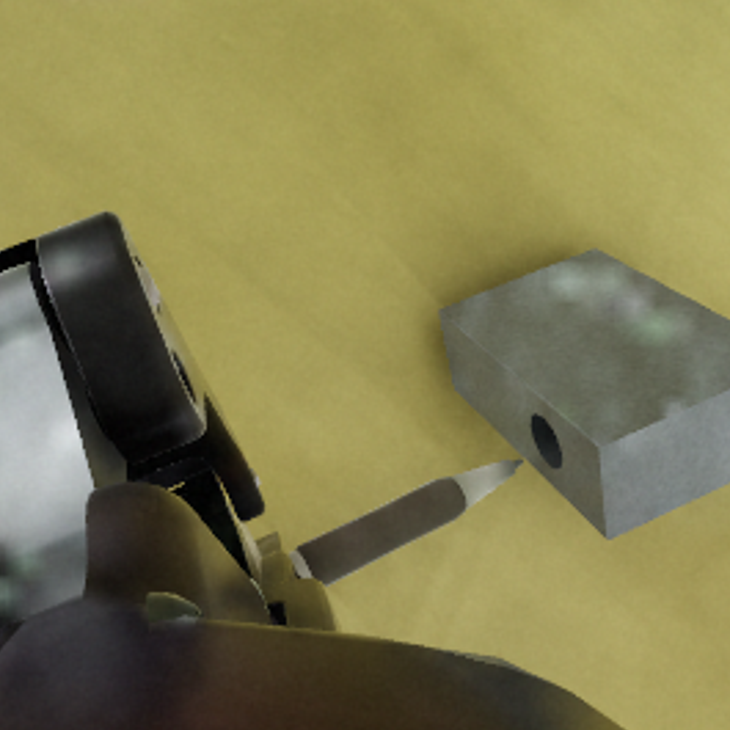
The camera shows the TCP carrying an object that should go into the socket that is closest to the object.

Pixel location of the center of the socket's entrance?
[546, 441]

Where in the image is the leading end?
[521, 461]

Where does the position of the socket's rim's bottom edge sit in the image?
[558, 469]

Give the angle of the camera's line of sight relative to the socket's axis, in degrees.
69°

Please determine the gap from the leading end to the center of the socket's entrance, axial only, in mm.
5 mm

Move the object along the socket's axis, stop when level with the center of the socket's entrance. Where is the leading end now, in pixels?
[539, 453]

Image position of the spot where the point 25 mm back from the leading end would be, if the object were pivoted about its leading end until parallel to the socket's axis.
[425, 503]

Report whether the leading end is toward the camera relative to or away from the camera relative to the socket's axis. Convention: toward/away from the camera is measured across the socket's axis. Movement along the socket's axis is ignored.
Away

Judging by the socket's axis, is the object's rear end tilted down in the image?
Yes

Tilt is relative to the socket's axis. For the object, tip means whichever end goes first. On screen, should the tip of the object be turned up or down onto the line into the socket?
down

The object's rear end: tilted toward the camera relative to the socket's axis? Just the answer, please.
Yes

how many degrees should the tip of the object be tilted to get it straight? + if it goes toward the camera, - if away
+9°
